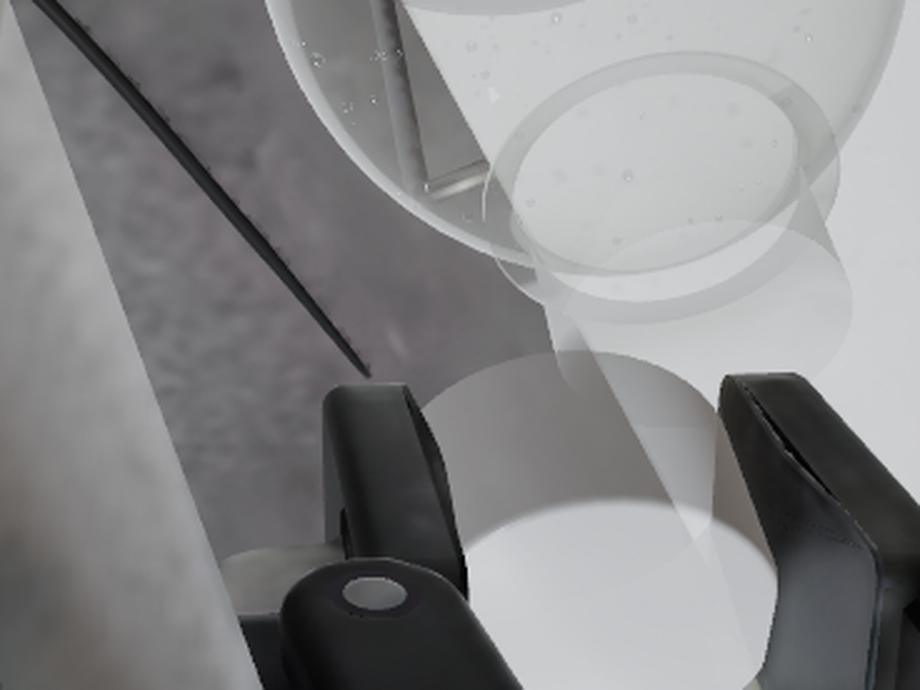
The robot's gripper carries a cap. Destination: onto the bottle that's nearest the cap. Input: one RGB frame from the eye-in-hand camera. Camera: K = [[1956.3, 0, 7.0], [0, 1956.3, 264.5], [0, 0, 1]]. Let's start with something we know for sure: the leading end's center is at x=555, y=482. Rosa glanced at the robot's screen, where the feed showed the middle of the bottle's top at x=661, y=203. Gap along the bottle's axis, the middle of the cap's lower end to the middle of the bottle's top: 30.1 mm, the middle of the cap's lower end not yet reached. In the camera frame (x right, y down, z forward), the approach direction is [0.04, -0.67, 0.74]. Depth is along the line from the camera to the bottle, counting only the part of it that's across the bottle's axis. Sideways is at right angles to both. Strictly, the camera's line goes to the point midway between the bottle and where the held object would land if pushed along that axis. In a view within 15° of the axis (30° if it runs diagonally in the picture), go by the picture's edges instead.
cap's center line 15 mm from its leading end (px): x=588, y=609
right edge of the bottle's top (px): x=842, y=156
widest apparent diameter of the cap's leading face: 351 px
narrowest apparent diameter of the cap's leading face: 246 px
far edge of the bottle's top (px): x=689, y=321
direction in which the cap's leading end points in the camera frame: [0.05, -0.60, 0.80]
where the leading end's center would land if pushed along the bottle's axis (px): x=503, y=252
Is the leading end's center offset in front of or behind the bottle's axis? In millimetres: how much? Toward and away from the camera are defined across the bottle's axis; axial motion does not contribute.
behind, 1.1 mm
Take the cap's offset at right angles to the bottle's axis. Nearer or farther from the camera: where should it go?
nearer
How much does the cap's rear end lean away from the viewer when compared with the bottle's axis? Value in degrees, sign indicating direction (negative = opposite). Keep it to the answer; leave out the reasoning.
-4.8
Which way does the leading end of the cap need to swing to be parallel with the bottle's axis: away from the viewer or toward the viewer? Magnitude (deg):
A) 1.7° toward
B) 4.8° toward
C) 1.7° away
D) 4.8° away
B
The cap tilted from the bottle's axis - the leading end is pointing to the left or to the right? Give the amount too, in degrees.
left, 1.4°
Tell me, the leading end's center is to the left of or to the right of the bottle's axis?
left
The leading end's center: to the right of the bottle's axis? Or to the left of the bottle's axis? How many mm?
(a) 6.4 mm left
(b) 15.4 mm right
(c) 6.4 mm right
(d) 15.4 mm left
d
